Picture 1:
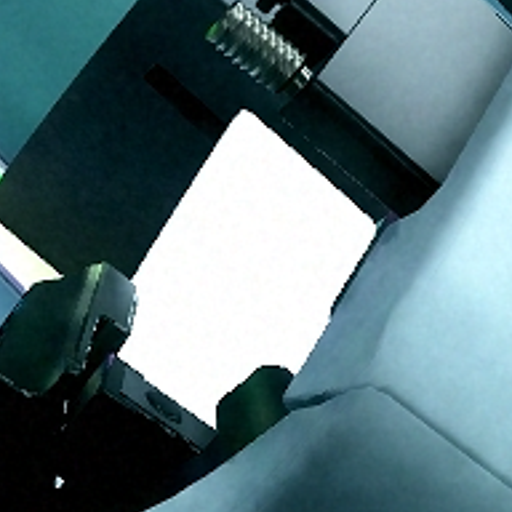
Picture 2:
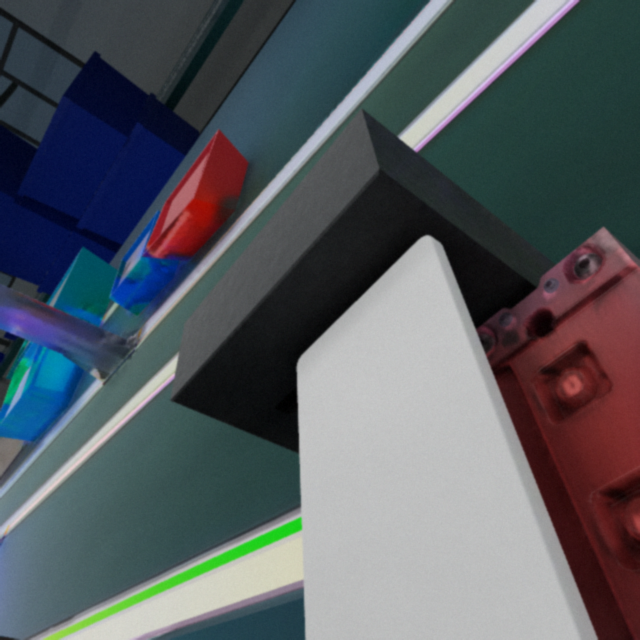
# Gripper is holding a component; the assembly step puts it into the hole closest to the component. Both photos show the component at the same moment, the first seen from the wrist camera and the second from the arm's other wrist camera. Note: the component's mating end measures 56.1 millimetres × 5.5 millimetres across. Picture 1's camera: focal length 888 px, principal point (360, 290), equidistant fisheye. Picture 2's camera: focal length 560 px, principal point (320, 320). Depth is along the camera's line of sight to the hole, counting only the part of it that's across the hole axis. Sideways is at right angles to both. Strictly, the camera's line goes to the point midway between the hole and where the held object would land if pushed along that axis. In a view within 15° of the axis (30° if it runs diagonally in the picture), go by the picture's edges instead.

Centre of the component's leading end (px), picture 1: (306, 171)
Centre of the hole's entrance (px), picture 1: (216, 130)
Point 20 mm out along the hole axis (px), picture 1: (198, 156)
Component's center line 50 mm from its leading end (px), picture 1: (273, 253)
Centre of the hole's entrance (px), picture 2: (336, 364)
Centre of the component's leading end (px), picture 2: (362, 304)
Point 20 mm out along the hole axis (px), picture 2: (341, 412)
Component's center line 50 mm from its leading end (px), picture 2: (389, 456)
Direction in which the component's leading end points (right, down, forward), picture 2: [-0.05, -0.66, 0.75]
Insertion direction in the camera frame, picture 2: [-0.06, -0.66, 0.75]
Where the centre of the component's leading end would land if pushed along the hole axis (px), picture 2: (359, 286)
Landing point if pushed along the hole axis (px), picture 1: (311, 160)
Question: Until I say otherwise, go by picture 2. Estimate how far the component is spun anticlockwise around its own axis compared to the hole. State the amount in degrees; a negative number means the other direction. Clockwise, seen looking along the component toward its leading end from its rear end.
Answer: 1
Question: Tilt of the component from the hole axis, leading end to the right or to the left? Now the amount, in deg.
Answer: 0°
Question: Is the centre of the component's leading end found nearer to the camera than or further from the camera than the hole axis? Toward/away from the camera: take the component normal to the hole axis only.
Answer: Nearer
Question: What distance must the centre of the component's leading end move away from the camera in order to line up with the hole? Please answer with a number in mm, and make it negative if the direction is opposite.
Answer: 30.5
